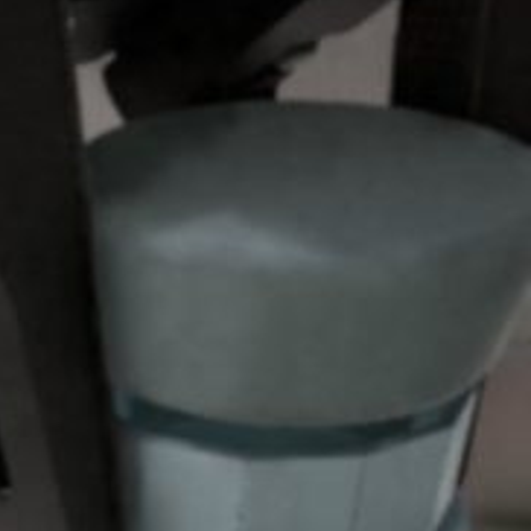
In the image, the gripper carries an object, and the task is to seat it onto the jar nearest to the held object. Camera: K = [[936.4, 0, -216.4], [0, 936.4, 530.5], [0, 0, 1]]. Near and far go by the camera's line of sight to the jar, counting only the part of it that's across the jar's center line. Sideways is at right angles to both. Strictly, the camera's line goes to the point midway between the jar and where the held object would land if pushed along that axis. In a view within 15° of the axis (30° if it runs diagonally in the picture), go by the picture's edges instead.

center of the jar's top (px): (263, 376)
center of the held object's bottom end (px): (255, 320)
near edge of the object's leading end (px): (239, 429)
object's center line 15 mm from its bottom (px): (288, 174)
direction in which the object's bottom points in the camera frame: [0.11, 0.77, 0.63]
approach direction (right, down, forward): [0.16, 0.84, 0.52]
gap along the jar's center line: 4.8 mm
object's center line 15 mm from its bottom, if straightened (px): (271, 169)
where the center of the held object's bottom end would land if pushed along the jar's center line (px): (250, 363)
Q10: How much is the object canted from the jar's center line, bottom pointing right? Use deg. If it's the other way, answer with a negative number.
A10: -6
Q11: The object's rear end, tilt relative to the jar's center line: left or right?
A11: right
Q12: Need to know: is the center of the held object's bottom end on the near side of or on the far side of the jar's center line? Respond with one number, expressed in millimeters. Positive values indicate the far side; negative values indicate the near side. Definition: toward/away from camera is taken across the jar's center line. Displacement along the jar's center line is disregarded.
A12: +3.4
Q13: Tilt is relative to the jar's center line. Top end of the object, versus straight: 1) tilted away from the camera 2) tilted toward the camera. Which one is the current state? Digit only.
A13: 2
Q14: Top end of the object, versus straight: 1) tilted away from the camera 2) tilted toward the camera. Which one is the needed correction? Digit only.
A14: 1
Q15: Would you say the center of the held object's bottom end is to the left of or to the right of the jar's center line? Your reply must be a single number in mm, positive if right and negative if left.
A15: -1.3
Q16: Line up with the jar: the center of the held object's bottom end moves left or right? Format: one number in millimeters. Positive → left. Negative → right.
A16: -1.3
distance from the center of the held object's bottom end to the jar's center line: 3.7 mm
